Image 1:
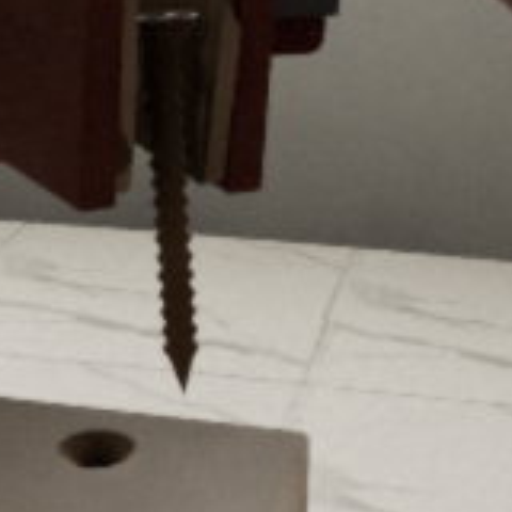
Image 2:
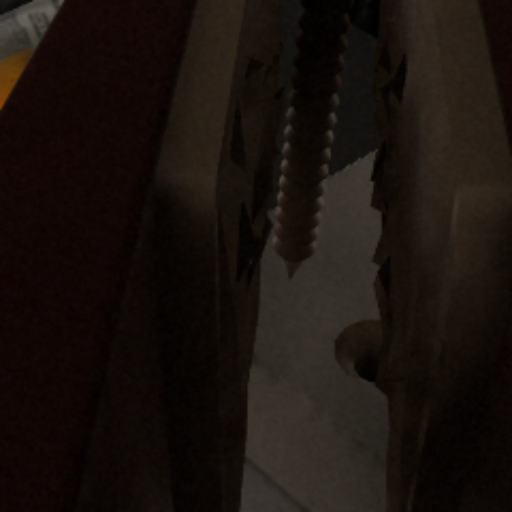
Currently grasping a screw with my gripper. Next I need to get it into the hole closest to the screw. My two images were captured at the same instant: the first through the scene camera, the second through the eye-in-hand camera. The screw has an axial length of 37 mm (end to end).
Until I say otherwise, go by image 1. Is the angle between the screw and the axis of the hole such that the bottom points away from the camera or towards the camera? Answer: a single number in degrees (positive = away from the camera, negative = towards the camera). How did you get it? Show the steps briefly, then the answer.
If it were straight, the screw would be seen about 63° from end-on
It's seen about 69° from end-on
Its top leans 69 - 63 = 6° away from the camera, so its bottom points towards the camera
Answer: -6
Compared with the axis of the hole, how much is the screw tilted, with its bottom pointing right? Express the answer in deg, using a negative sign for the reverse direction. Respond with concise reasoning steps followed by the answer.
Bottom at (184, 395)
30 mm back along its center line: (162, 87)
If it were straight, that would be at (179, 93)
The difference has a component of 15.7 px left
At about 11.14 px/mm, that's 15.7 / 11.14 = 1.4 mm
Its top leans asin(1.4 / 30) = 3° that way, so its bottom points right
Answer: 3
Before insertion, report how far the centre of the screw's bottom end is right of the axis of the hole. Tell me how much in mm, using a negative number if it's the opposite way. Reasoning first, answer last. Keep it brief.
Bottom at (184, 395), hole at (96, 448)
Gap along the axis ≈ 5.1 mm
Pushed straight in, it lands at (184, 441)
Its miss has a component of 88.1 px right
Scale that way ≈ 10.22 px/mm
Offset = 88.1 / 10.22 = 8.6 mm
Answer: 8.6
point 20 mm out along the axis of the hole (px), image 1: (88, 257)
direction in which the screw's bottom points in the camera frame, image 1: [0.08, 0.93, 0.35]
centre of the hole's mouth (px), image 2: (378, 351)
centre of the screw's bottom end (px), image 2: (289, 280)
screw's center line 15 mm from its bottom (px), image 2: (305, 158)
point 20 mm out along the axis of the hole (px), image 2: (416, 177)
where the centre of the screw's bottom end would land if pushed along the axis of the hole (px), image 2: (284, 319)
